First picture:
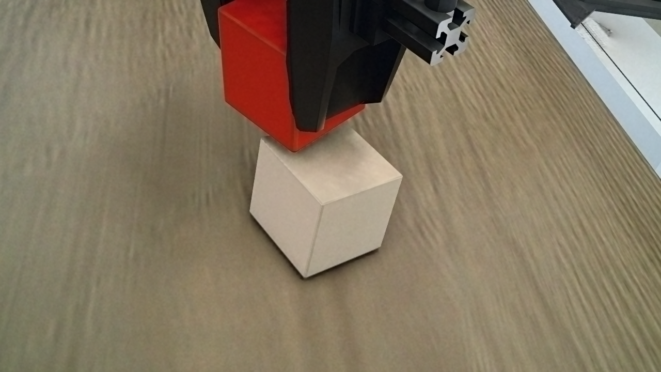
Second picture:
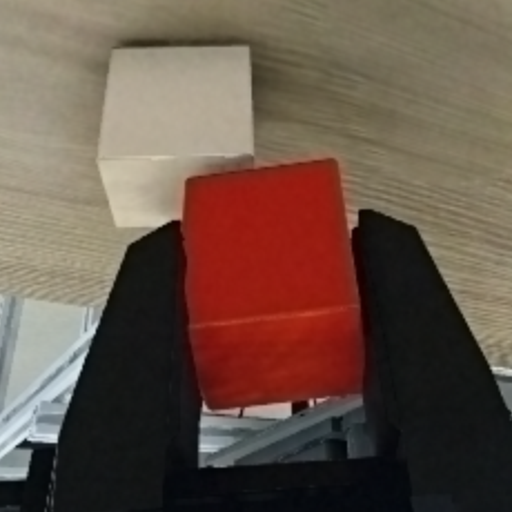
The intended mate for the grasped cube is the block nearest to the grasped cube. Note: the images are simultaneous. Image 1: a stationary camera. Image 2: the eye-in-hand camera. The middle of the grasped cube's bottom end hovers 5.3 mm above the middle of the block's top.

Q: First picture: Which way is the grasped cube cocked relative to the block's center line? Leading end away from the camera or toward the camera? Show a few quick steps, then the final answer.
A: If it were straight, the grasped cube would be seen about 57° from end-on
It's seen about 49° from end-on
Its back end leans 57 - 49 = 8° toward the camera, so its leading end points away from the camera
So: Away
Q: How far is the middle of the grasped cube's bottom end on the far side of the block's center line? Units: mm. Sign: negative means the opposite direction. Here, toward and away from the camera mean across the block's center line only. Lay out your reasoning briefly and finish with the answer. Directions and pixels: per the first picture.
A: The first picture: leading end at [295, 104], block at [331, 155]
The second picture: leading end at [270, 212], block at [180, 194]
Let g be the gap along the axis, d the offset away from the first picture's camera, and s the offset to the right in the first picture
s ≈ -13.2 mm
In the first picture it looks 11.5 mm out along the axis: 0.8 g + 0.6 d + 0.03 s = 11.5
In the second picture it looks 18.2 mm across the axis (right is positive): 0.79 d - 0.61 s = 18.2
Solving: g = 5.2 mm, d = 12.8 mm
So: 12.8
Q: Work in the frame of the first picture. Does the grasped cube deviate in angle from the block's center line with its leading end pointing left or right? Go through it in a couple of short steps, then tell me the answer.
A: Leading end at [295, 104]
10 mm back along its center line: [295, 76]
If it were straight, that would be at [301, 74]
The difference has a component of 4.6 px left
At about 3.64 px/mm, that's 4.6 / 3.64 = 1.3 mm
Its back end leans asin(1.3 / 10) = 7° that way, so its leading end points right
So: Right
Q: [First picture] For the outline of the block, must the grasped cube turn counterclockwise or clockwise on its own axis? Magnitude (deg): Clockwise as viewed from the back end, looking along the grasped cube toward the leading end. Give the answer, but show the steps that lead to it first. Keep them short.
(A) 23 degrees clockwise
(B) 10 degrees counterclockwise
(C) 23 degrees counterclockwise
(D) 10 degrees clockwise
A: Across its leading end, its midline runs from [257, 127] to [330, 83]
Matched to the block, that would run from [251, 122] to [335, 88]
So it's rolled about 10° counterclockwise
So: D
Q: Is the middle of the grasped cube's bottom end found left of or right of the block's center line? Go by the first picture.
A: Left
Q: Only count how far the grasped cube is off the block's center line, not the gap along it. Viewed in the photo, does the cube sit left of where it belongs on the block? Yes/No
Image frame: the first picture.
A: Yes
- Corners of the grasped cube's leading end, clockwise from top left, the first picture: [222, 101], [295, 60], [367, 108], [294, 155]
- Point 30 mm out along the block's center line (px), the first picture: [355, 62]
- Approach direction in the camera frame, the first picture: [-0.20, 0.75, 0.63]
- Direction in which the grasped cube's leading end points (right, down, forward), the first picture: [-0.05, 0.68, 0.73]
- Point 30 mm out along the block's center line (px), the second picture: [173, 348]
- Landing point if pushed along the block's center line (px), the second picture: [269, 189]
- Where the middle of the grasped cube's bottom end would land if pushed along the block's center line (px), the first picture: [292, 119]
